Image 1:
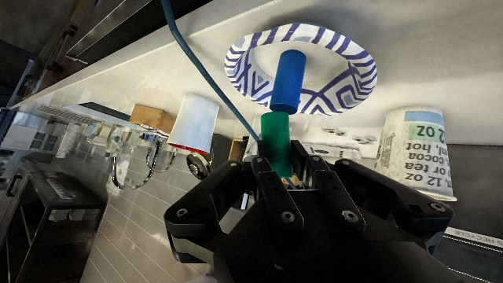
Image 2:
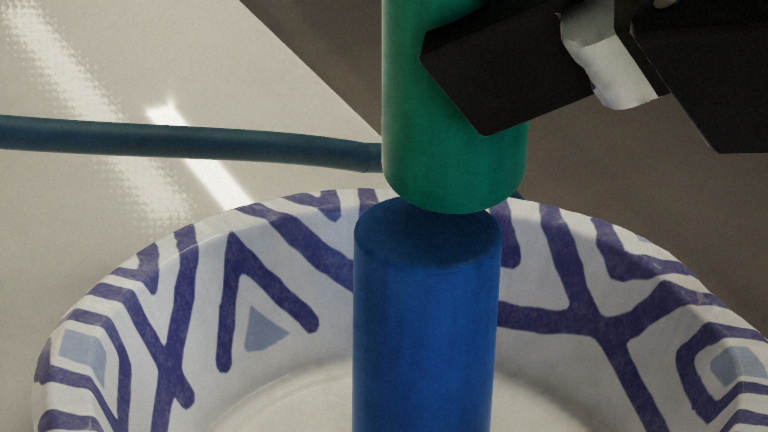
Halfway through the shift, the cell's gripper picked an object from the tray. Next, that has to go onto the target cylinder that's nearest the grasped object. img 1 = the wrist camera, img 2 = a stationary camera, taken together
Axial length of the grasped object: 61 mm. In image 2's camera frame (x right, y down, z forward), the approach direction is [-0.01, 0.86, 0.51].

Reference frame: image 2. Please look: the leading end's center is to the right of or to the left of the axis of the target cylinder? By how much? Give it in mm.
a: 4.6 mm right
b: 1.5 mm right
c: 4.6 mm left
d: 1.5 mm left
a
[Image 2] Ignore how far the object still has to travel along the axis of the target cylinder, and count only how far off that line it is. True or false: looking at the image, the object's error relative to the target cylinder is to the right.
True
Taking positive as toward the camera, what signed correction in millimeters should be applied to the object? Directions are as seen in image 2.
+7.2 mm
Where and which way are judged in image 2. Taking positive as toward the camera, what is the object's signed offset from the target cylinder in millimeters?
-7.2 mm
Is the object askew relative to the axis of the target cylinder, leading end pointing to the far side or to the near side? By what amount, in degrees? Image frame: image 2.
Far side, 14°
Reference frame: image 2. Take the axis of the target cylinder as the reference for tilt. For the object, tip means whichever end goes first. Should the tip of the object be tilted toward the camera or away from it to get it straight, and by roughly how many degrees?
Toward the camera, 14°
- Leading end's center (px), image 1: (274, 116)
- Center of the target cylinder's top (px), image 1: (282, 109)
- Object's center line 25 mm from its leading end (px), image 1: (275, 140)
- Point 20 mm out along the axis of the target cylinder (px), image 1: (279, 128)
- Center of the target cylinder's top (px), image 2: (428, 228)
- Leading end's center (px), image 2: (453, 166)
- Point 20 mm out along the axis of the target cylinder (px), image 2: (430, 138)
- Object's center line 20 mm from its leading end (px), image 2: (456, 88)
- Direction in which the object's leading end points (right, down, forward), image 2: [0.00, 0.72, 0.70]
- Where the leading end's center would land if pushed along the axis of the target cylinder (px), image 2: (451, 210)
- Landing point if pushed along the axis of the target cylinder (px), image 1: (276, 106)
